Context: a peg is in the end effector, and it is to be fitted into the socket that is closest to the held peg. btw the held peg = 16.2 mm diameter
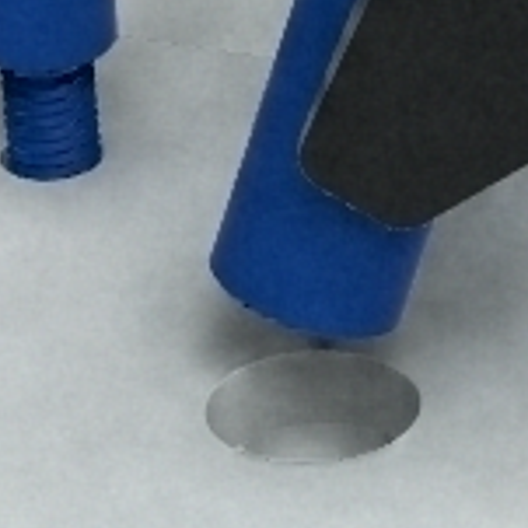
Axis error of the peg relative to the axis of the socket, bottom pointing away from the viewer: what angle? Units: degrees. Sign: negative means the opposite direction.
-5
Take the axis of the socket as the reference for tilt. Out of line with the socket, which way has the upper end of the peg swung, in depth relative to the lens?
Away from the lens
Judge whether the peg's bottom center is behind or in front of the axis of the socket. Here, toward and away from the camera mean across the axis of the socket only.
behind
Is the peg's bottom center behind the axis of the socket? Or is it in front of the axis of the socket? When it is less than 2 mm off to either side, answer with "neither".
behind
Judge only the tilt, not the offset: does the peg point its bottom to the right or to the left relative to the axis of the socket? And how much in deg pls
left, 20°
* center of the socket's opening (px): [312, 404]
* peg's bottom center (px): [304, 293]
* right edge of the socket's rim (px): [419, 398]
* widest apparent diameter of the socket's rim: 214 px
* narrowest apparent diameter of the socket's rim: 110 px
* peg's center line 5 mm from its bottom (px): [322, 239]
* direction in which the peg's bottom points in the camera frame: [-0.32, 0.86, 0.41]
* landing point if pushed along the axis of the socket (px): [309, 377]
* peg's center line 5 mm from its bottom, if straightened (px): [300, 239]
